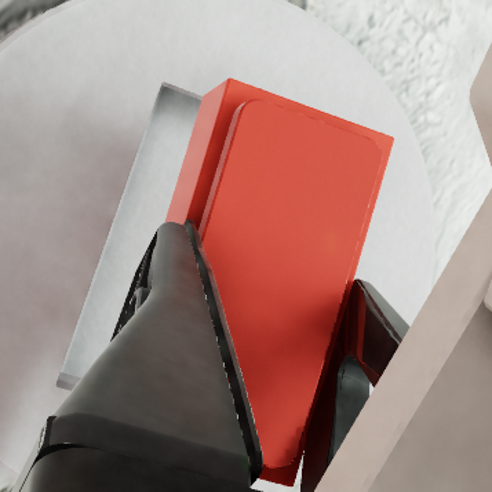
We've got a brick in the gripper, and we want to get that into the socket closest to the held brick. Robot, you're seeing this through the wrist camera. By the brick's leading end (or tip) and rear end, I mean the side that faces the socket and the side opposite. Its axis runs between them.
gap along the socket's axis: 30.6 mm
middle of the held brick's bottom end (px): (233, 282)

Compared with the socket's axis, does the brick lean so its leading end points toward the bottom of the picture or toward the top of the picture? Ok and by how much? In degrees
down, 10.4°
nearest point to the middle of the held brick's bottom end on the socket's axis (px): (225, 290)

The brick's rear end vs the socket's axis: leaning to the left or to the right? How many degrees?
left, 1.3°
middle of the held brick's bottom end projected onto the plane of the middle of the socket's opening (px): (193, 254)
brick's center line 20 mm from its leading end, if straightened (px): (265, 305)
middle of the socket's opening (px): (186, 261)

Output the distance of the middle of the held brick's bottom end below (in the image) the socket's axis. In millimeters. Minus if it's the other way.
-1.4

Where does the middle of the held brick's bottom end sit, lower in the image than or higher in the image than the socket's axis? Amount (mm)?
higher, 1.4 mm

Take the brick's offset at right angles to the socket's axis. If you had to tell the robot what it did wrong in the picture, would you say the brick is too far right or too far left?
I'd say it's too far right.

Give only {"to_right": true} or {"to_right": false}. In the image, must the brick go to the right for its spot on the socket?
{"to_right": false}
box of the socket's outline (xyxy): [55, 80, 315, 429]
